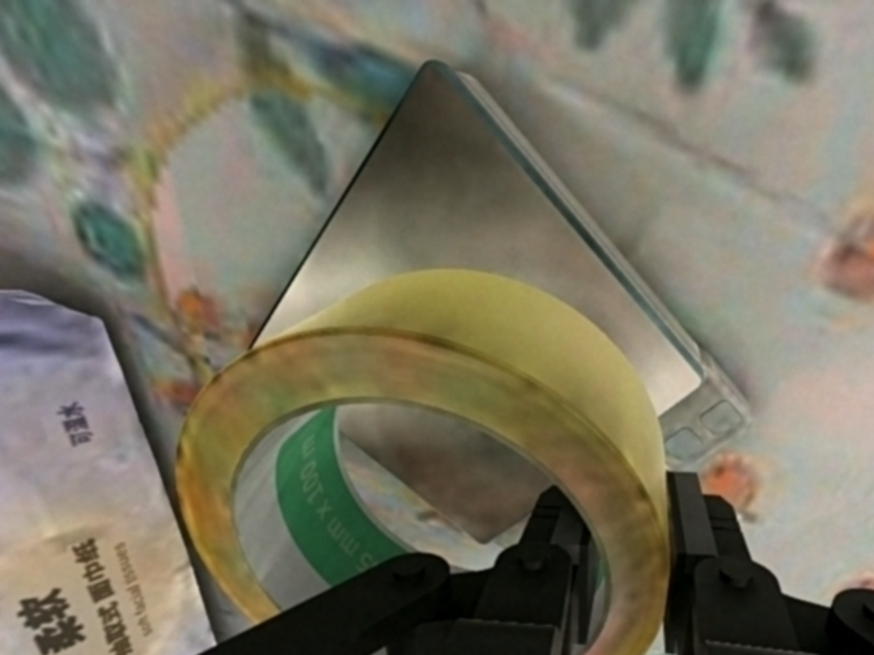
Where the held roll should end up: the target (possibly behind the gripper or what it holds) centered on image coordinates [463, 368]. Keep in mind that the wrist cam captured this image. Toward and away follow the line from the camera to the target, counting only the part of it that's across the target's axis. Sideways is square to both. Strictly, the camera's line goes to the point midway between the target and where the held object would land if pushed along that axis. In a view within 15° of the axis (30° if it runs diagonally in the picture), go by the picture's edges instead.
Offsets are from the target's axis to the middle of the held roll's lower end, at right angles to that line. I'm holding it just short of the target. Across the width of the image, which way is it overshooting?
To the right.
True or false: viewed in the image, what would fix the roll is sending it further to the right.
False
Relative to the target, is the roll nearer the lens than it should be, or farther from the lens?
Farther
